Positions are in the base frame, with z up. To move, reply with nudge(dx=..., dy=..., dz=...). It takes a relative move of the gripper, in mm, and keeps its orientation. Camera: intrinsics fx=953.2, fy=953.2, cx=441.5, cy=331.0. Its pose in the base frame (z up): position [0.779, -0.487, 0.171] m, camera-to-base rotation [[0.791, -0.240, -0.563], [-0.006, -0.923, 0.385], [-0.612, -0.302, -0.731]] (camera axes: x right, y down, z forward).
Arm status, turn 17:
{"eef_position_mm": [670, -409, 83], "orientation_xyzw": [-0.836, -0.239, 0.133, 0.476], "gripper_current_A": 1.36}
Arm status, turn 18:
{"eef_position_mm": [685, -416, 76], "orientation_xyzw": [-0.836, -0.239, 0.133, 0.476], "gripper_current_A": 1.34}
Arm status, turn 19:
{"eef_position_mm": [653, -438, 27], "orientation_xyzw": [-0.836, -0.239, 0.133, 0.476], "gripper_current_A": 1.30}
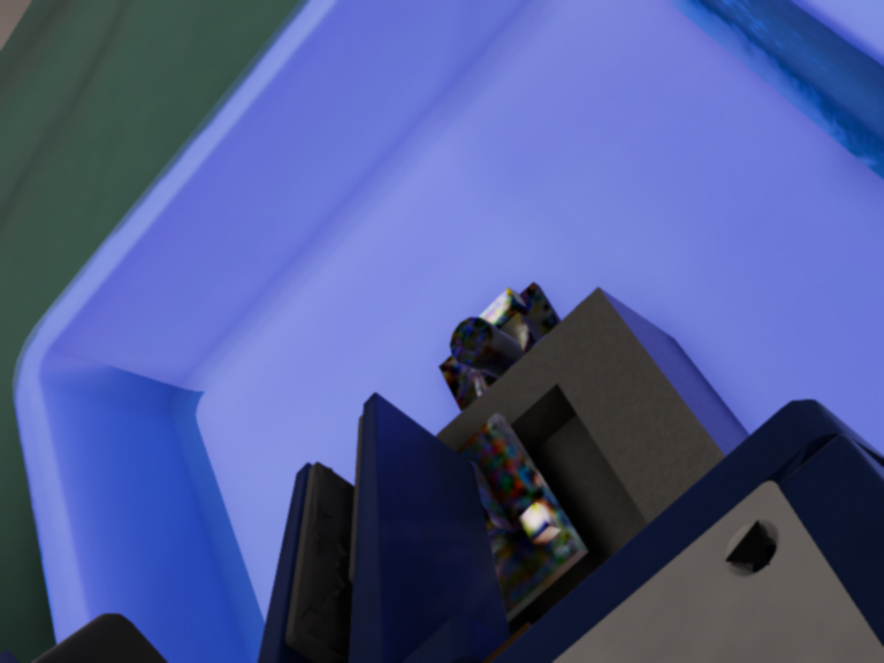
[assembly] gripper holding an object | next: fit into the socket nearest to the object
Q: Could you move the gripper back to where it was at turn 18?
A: nudge(dx=32, dy=22, dz=49)

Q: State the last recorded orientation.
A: [-0.836, -0.239, 0.133, 0.476]

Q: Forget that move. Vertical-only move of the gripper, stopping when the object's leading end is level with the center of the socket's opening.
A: nudge(dx=0, dy=0, dz=-1)

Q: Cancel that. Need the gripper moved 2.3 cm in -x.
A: nudge(dx=-23, dy=0, dz=0)
